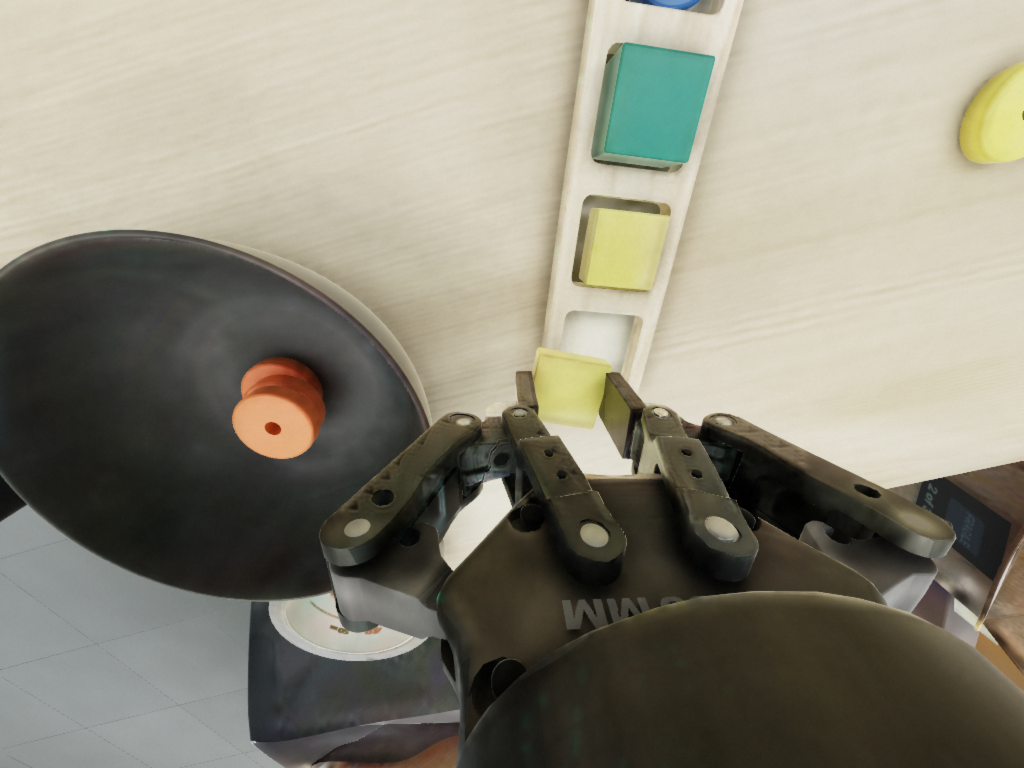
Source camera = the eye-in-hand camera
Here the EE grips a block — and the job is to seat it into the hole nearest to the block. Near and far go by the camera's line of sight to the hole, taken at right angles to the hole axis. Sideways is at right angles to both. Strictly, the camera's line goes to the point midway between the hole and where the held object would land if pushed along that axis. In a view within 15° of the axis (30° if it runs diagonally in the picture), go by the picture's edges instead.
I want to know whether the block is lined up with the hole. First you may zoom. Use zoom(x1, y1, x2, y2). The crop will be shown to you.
zoom(390, 240, 690, 540)
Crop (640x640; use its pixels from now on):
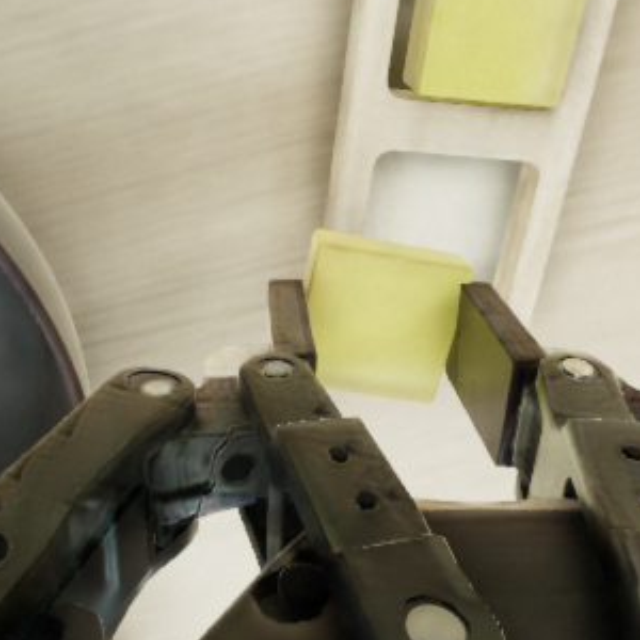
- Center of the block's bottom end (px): [370, 308]
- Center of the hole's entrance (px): [443, 236]
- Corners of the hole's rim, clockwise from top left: [375, 148], [543, 162], [505, 314], [350, 304]
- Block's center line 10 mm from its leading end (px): [378, 327]
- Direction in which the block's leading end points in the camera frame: [-0.03, -0.40, 0.92]
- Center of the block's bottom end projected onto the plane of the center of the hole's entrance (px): [355, 269]
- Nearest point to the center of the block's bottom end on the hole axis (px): [468, 271]
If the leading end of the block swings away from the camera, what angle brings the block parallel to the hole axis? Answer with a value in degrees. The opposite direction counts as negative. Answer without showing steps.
-2
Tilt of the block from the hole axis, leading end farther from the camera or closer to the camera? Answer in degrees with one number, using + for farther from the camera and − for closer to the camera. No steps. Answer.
2
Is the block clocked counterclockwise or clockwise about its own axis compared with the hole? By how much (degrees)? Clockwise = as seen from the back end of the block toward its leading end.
6 deg clockwise
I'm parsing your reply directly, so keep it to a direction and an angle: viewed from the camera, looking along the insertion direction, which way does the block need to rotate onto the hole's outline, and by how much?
counterclockwise 6°
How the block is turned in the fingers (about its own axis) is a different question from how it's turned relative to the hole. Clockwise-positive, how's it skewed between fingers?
+10°
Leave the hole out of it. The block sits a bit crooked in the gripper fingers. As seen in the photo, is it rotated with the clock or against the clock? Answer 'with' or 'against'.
with
